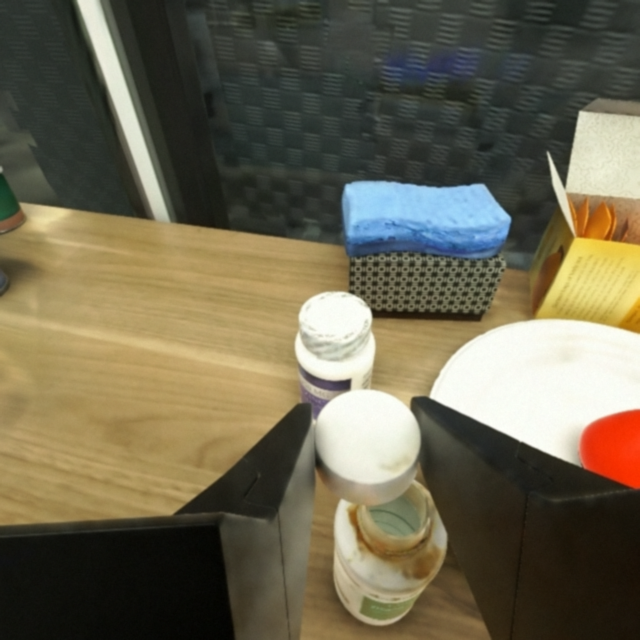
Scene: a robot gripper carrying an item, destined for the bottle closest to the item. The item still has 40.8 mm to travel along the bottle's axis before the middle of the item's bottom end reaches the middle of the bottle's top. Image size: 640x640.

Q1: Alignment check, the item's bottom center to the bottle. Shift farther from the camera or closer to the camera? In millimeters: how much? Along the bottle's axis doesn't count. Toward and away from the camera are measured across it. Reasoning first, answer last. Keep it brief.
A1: Bottom at x=365, y=454, bottle at x=396, y=504
Gap along the axis ≈ 40.8 mm
Pushed straight on, it lands at x=358, y=510
Its miss has a component of 17.3 px closer to the camera
Scale that way ≈ 3.0 px/mm
Offset = 17.3 / 3.0 = 5.8 mm
Final answer: 5.8 mm farther
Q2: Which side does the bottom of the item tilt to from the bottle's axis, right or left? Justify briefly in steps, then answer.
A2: Bottom at x=365, y=454
10 mm back along its center line: x=366, y=433
If it were straight, that would be at x=367, y=435
The difference has a component of 1.8 px left
At about 4.11 px/mm, that's 1.8 / 4.11 = 0.4 mm
Its upper end leans asin(0.4 / 10) = 2° that way, so its bottom points right
Final answer: right
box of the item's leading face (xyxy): [314, 411, 417, 506]
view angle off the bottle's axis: 22°
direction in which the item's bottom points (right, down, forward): [0.05, 0.75, 0.67]
